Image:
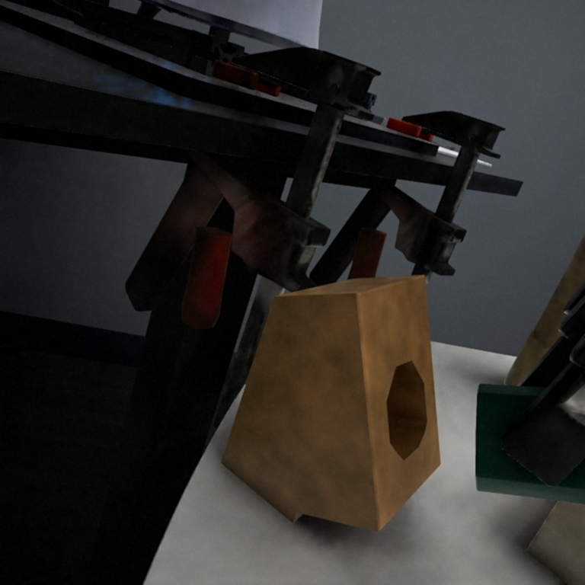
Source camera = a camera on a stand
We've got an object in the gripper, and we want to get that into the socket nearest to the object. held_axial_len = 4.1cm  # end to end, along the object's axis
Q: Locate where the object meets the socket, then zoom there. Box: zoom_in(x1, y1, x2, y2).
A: zoom_in(340, 320, 560, 540)
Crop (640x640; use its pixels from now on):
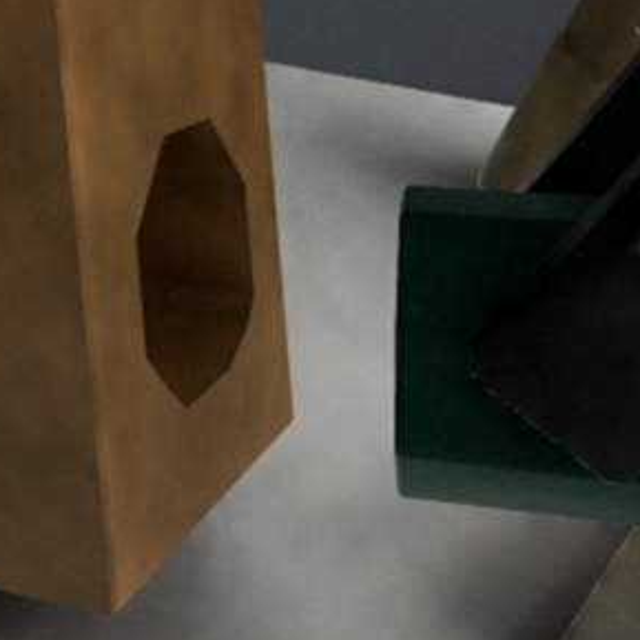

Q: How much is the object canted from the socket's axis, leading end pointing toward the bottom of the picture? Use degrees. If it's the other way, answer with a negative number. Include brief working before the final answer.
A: Leading end at [396, 334]
10 mm back along its center line: [476, 341]
If it were straight, that would be at [473, 343]
The difference has a component of 1.6 px toward the top of the picture
At about 7.8 px/mm, that's 1.6 / 7.8 = 0.2 mm
Its rear end leans asin(0.2 / 10) = 1° that way, so its leading end points toward the bottom of the picture
So: 1

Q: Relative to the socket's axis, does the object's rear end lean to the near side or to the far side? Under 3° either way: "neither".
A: far side

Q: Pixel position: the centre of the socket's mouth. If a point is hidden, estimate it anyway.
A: [200, 258]

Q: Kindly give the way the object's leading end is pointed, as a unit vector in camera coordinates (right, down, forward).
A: [-0.93, 0.00, 0.36]

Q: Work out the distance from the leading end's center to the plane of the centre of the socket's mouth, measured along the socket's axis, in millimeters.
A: 28.9 mm

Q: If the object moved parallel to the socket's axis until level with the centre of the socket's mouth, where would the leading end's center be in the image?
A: [196, 311]

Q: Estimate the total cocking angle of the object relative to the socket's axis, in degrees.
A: 14°
